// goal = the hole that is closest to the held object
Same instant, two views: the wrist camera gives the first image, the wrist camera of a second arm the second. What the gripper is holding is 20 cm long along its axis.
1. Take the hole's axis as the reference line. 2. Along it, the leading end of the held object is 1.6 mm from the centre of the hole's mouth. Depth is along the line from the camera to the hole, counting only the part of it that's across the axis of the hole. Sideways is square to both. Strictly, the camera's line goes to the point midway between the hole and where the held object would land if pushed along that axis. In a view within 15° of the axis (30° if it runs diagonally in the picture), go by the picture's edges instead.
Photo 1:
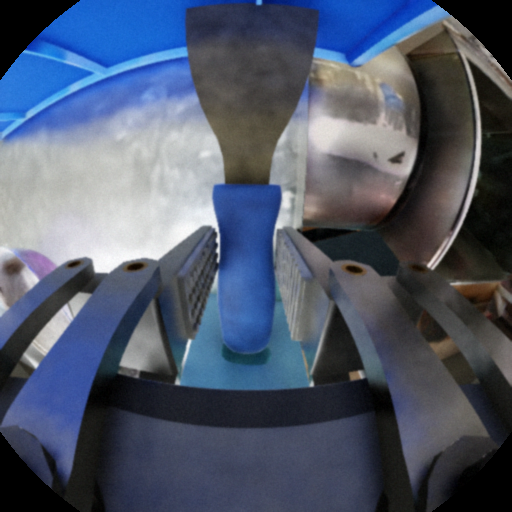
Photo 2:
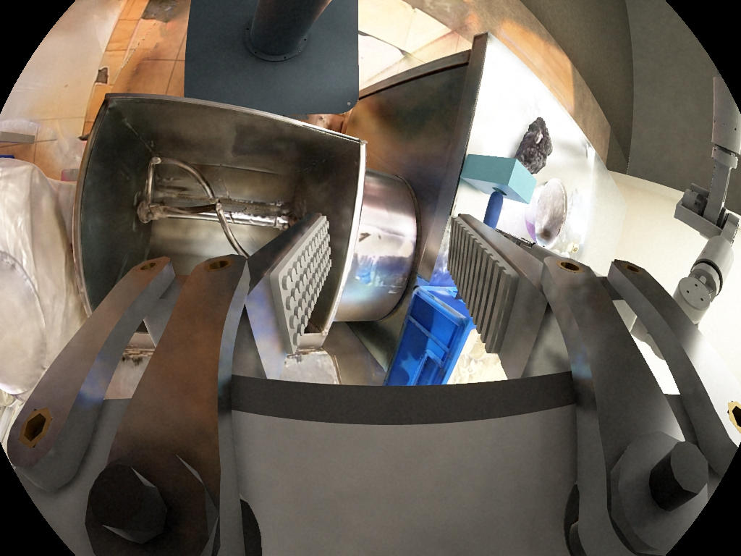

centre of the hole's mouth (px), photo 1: (246,352)
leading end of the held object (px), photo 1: (246,349)
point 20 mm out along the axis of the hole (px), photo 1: (250,333)
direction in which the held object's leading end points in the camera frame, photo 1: [-0.02, 0.90, 0.44]
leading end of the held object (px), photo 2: (498,192)
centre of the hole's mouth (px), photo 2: (499,191)
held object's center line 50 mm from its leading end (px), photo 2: (491,219)
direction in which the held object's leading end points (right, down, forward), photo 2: [0.23, -0.93, -0.29]
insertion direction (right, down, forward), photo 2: [0.35, -0.91, -0.23]
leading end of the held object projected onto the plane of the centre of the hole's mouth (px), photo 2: (498,191)
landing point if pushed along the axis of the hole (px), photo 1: (246,350)
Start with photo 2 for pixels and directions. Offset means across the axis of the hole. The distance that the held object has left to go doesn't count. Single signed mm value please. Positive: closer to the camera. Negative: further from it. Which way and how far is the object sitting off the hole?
-1.1
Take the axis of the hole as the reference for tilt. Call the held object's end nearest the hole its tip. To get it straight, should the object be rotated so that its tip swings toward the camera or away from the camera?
Away from the camera
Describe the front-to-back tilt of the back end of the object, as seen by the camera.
Leaning away from the camera
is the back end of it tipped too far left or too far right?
right
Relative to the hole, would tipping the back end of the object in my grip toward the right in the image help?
No
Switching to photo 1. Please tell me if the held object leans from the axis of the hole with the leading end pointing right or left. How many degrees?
right, 7.9°
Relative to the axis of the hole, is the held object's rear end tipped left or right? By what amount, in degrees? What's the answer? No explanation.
left, 7.9°
